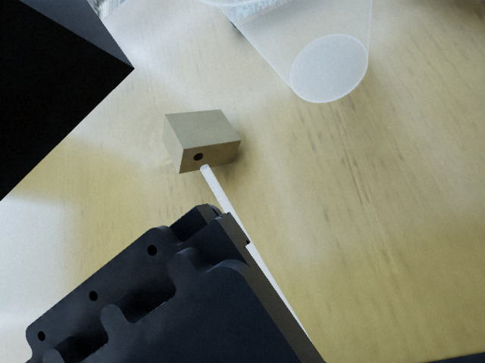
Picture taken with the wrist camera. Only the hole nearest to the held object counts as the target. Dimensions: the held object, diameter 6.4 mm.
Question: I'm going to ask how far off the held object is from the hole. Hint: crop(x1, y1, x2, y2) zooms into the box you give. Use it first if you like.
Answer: crop(140, 110, 240, 210)
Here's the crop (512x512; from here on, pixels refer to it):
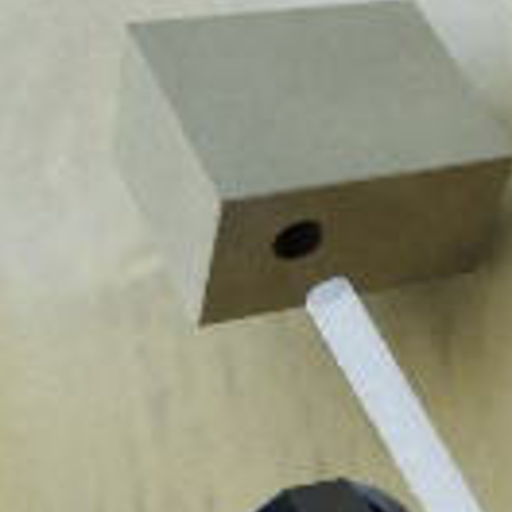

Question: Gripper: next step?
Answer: Swing the held object's tail end 4° nearer to the camera, pivoting on its leading end. Shift the held object 5 mm further from the camera. Then slide it straight in.

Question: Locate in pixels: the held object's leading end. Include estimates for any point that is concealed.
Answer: (327, 293)

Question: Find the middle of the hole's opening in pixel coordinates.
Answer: (298, 240)

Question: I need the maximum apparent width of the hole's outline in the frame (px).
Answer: 56 px

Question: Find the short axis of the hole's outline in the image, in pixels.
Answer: 33 px

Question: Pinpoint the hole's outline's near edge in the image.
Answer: (290, 225)

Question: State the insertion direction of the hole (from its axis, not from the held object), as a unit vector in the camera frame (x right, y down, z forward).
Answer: [-0.47, -0.75, 0.47]

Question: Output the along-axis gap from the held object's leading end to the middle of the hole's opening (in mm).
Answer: 14 mm

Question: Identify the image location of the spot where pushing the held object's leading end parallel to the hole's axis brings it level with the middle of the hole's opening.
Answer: (287, 221)

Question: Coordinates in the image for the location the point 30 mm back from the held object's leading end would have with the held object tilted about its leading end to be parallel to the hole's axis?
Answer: (422, 463)
